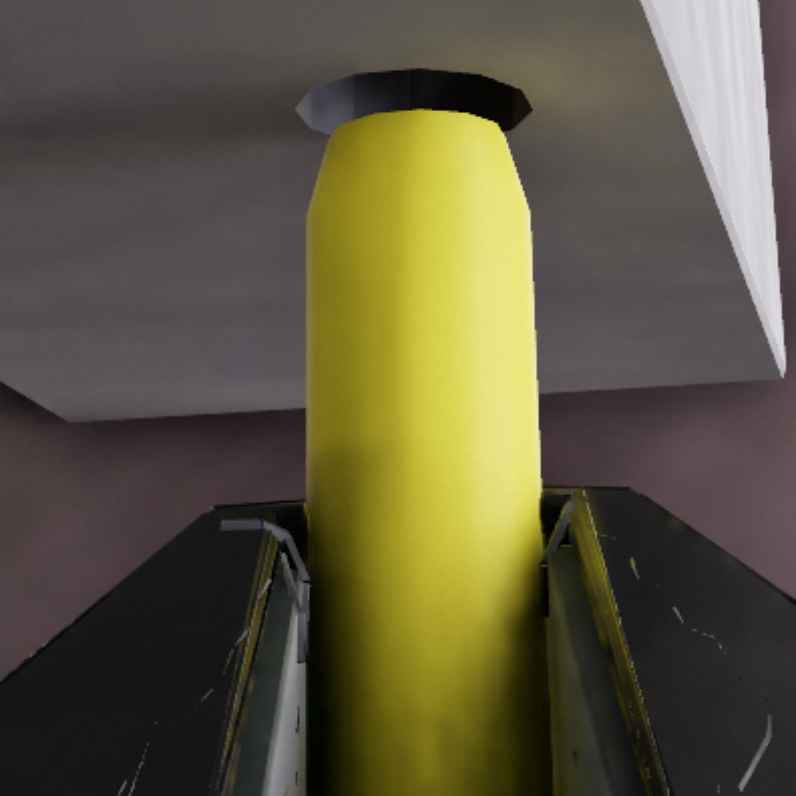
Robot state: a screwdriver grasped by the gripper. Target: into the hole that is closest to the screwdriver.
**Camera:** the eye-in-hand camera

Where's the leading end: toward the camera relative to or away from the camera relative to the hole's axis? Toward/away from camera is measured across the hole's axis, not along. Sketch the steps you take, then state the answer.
Leading end at (417, 137), hole at (414, 109)
Gap along the axis ≈ 1.7 mm
Pushed straight in, it lands at (416, 95)
Its miss has a component of 14.5 px toward the camera
Scale that way ≈ 8.65 px/mm
Offset = 14.5 / 8.65 = 1.7 mm
Answer: toward
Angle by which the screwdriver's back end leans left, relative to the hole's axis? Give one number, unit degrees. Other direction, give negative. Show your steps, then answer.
Leading end at (417, 137)
20 mm back along its center line: (428, 696)
If it were straight, that would be at (421, 695)
The difference has a component of 7.2 px right
At about 29.11 px/mm, that's 7.2 / 29.11 = 0.2 mm
Its back end leans asin(0.2 / 20) = 1° that way, so its leading end points left
Answer: -1
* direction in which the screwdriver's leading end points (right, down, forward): [-0.03, -0.90, 0.43]
